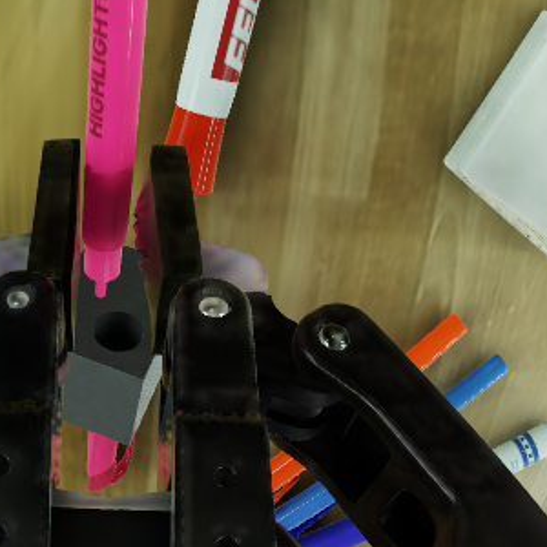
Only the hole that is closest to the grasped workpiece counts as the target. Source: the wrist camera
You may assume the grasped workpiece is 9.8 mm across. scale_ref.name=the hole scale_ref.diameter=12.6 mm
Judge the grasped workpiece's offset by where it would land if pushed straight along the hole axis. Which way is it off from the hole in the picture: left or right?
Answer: Left

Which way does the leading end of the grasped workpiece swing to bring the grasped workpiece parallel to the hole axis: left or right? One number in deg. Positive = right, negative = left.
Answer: -1

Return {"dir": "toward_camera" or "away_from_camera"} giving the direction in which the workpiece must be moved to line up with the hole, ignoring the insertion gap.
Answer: {"dir": "toward_camera"}

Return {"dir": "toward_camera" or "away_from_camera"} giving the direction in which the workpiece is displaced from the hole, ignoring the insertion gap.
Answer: {"dir": "away_from_camera"}

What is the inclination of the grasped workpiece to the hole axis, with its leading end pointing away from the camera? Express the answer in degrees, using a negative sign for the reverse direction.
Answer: 0

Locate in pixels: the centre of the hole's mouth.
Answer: (118, 331)

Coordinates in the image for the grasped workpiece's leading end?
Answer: (100, 295)

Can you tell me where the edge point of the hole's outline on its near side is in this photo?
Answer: (115, 351)

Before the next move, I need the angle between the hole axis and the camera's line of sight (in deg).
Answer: 38

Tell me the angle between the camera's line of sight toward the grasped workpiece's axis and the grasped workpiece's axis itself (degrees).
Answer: 40

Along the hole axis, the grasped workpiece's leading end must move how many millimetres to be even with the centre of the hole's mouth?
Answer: 10.5 mm

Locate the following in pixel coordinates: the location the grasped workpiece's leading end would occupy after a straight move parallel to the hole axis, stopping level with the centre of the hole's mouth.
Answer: (97, 323)

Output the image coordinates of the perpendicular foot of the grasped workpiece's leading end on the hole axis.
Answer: (122, 303)

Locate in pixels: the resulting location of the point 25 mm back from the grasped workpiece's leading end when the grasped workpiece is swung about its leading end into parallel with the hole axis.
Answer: (108, 218)

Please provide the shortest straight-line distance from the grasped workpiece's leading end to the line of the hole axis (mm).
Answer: 5.5
